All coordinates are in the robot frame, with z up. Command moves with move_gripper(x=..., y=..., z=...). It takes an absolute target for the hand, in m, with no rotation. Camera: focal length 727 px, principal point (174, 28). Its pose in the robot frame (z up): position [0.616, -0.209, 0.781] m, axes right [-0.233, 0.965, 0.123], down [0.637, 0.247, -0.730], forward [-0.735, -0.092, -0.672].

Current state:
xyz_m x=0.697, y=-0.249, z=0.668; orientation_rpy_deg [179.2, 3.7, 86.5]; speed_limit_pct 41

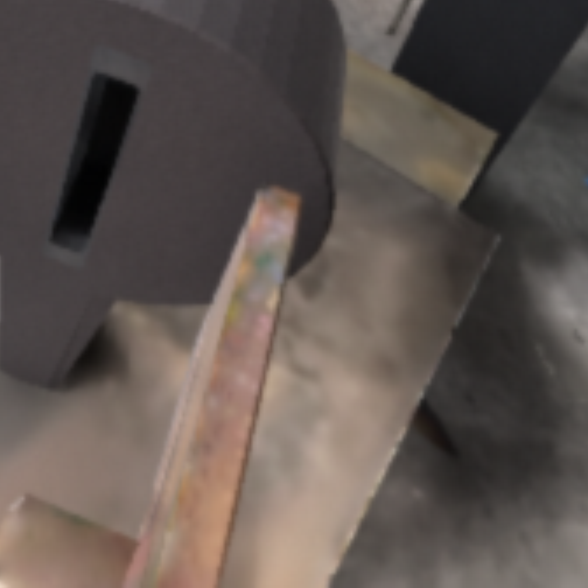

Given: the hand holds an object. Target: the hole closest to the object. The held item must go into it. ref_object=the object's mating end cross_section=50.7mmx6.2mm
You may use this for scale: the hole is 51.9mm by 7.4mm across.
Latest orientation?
[179.2, 3.7, 86.5]

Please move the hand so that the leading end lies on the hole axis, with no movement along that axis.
move_gripper(x=0.697, y=-0.278, z=0.669)

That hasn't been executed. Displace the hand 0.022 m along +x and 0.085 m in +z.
move_gripper(x=0.719, y=-0.249, z=0.753)
